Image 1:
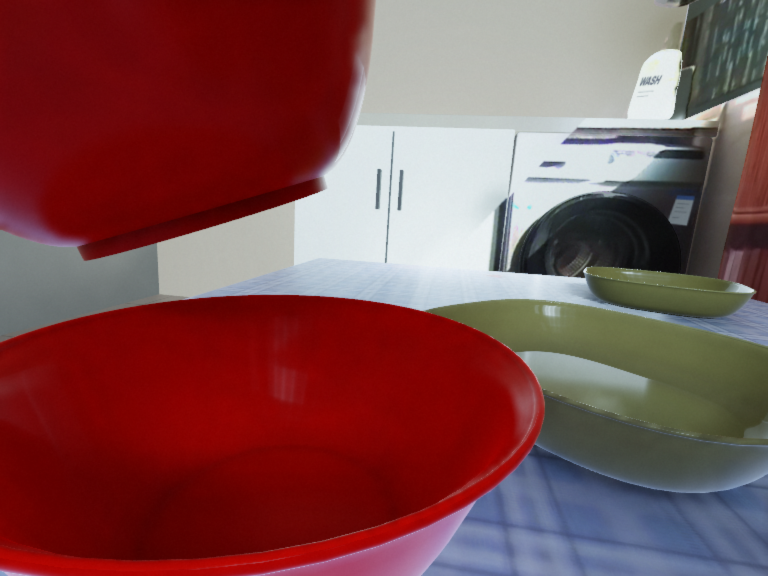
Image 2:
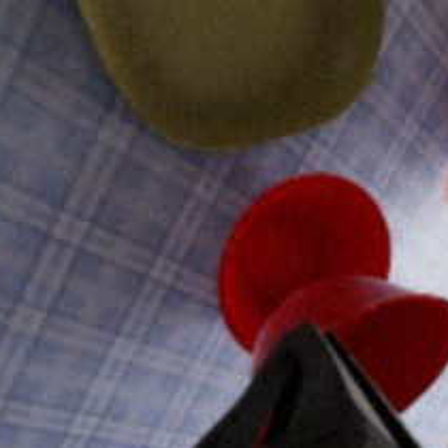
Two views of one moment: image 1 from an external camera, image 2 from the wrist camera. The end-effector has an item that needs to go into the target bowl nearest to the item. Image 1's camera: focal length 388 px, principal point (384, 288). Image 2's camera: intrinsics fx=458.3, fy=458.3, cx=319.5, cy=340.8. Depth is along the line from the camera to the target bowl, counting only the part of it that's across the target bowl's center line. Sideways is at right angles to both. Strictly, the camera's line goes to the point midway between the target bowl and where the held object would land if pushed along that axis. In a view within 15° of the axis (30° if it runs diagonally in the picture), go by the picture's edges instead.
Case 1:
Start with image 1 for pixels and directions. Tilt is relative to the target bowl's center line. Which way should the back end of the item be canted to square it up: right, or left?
It should be canted right.
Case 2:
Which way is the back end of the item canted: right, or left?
It's canted left.
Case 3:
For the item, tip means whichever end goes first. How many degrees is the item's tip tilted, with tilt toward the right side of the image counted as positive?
20°
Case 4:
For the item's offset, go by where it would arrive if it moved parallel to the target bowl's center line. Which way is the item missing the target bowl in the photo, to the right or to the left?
It's missing it to the left.
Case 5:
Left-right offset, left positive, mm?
12.9 mm
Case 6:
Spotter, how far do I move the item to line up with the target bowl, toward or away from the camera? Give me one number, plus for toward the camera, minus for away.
+14.8 mm
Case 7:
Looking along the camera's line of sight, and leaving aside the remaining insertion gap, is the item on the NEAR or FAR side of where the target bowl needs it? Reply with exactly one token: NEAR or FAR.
FAR
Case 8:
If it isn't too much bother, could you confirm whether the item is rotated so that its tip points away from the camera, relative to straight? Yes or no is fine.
Yes
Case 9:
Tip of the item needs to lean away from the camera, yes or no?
No
